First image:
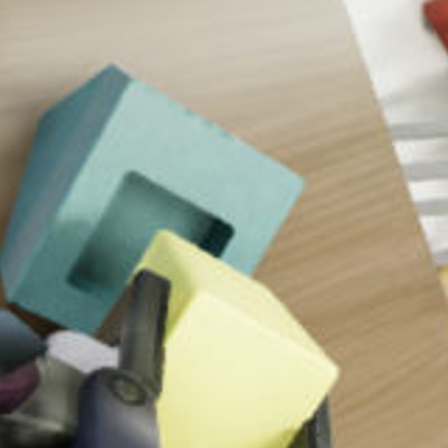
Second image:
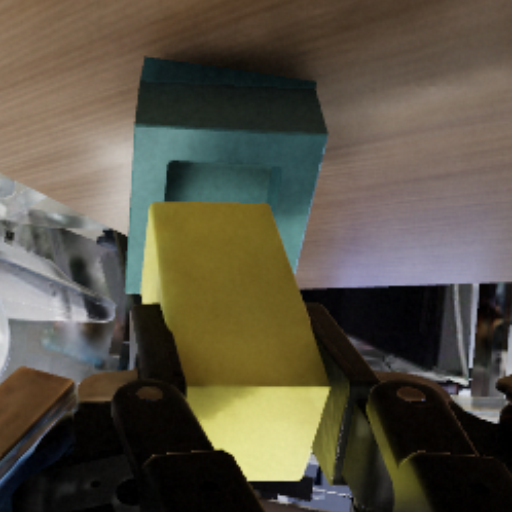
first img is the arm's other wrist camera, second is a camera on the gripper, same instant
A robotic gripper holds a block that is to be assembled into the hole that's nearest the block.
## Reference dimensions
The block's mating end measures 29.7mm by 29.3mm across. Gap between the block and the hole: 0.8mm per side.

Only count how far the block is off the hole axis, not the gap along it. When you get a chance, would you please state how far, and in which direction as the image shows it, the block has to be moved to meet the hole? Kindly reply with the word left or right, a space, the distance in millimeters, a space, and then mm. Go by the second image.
right 4.6 mm

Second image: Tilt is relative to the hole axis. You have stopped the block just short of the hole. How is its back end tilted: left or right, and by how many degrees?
Right, 7°

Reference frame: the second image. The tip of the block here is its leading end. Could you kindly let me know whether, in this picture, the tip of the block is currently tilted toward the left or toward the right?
The tip is tilted toward the left.

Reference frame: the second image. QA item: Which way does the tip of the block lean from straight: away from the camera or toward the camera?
The tip leans 2° toward the camera.

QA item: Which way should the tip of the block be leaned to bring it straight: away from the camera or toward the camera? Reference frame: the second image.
The tip should be leaned 2° away from the camera.

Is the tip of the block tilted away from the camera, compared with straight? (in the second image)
No

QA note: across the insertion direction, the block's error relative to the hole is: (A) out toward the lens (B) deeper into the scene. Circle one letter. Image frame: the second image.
A

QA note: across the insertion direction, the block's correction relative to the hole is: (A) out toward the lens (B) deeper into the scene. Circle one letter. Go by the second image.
B
